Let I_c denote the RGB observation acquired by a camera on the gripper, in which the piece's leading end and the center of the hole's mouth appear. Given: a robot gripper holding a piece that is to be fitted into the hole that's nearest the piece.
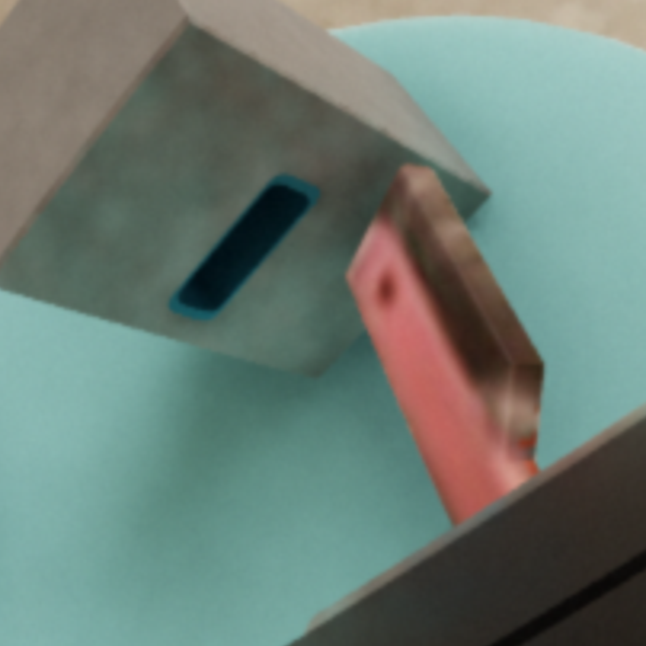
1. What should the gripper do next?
Swing the piece's back end 8° to the right and 2° further from the camera, pivoting on its leading end. Roll it 22° clockwise, as seen from its back end. Move the piece 16 mm to the left and 6 mm nearer to the camera. Then guide it straight in.

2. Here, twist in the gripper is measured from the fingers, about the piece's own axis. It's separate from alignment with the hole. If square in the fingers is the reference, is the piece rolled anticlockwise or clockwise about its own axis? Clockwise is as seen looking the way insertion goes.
Anticlockwise
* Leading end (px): (385, 219)
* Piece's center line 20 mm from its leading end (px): (449, 344)
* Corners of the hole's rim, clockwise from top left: (274, 180), (315, 199), (214, 314), (171, 301)
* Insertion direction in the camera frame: [-0.55, -0.69, 0.47]
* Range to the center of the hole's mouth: 13.8 cm
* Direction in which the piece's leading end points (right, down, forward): [-0.43, -0.74, 0.52]
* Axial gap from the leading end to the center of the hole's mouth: 4 mm
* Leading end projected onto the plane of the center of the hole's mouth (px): (370, 198)
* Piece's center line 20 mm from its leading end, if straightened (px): (471, 334)
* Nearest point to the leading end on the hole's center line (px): (256, 272)
